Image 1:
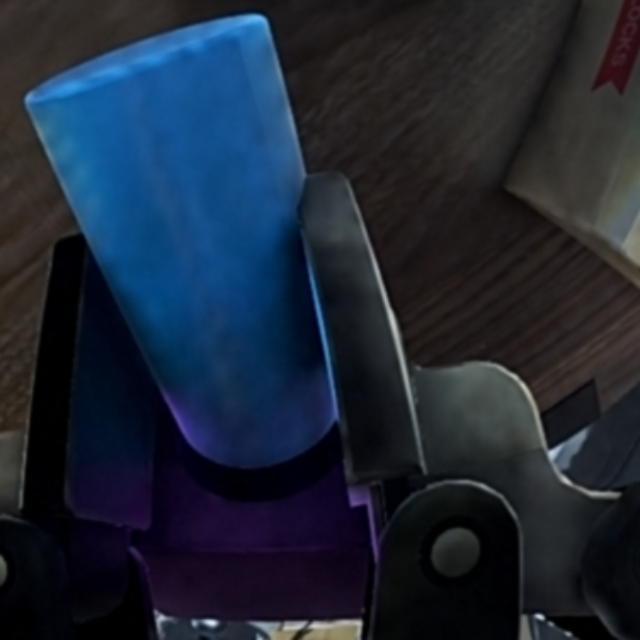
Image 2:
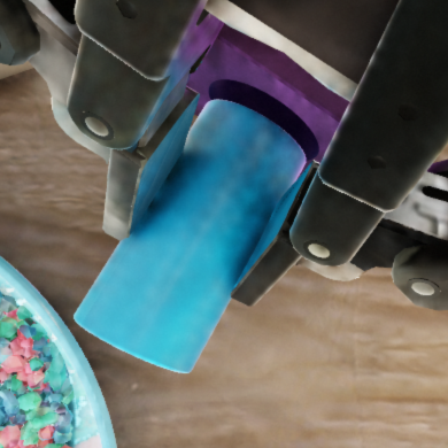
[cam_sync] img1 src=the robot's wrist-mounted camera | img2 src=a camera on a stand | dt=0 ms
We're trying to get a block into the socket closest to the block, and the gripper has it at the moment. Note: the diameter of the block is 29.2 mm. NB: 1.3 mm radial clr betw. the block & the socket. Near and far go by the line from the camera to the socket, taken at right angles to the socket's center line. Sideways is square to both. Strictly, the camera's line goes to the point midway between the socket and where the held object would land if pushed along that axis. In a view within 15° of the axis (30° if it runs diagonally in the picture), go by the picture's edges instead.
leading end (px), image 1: (260, 399)
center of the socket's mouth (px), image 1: (262, 420)
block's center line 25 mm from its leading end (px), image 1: (223, 287)
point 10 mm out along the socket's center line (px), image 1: (251, 385)
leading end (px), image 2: (257, 134)
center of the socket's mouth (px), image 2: (263, 123)
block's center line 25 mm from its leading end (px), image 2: (208, 216)
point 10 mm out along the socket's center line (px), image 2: (244, 154)
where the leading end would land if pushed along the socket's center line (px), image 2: (261, 127)
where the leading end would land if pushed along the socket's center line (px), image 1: (262, 407)
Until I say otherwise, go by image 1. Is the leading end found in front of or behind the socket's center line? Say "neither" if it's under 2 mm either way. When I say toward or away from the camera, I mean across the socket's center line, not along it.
behind
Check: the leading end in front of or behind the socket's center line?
behind
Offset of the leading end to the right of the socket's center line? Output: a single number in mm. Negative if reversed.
0.7
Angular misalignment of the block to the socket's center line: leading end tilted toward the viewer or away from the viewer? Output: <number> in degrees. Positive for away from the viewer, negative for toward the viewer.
-3
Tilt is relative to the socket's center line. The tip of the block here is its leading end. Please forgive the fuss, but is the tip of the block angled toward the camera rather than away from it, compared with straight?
Yes
